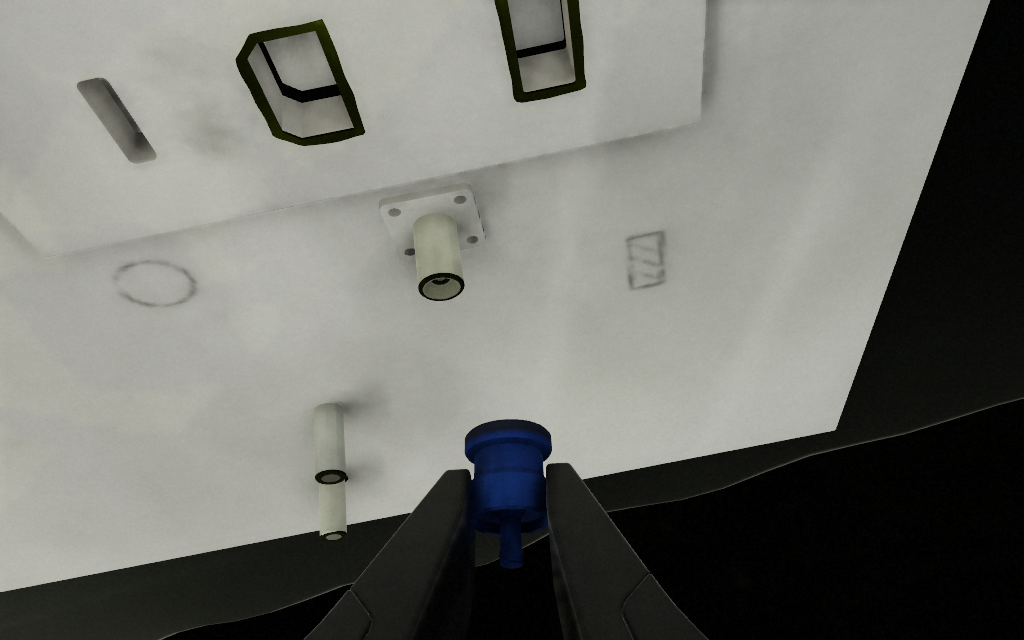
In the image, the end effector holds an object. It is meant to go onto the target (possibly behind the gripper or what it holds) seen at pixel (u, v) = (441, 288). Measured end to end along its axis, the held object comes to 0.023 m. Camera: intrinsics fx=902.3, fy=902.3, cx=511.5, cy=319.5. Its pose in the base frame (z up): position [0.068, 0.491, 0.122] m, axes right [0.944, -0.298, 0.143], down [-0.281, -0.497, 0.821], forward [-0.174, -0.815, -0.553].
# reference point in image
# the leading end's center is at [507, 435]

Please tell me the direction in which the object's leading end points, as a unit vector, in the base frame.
[0.12, -0.01, -0.99]
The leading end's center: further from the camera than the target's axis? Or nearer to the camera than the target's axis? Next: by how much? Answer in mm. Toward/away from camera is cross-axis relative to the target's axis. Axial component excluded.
Further, 4.2 mm
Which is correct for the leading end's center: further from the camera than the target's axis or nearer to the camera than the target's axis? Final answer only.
Further
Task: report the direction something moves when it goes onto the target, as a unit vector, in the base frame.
[0.00, 0.00, -1.00]
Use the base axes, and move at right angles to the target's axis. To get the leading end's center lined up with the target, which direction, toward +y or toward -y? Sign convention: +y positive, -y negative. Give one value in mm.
+6.1
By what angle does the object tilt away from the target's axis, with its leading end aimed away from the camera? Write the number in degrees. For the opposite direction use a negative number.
-1
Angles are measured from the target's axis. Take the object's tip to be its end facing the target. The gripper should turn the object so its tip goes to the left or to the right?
So the tip goes to the left.
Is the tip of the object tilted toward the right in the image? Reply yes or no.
yes
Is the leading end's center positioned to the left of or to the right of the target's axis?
Right
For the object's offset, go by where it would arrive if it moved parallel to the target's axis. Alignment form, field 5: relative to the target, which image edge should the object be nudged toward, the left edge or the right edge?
Left edge
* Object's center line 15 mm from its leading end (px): [509, 520]
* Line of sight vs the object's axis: 65°
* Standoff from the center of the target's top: 29.8 mm
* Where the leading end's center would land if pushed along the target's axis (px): [485, 295]
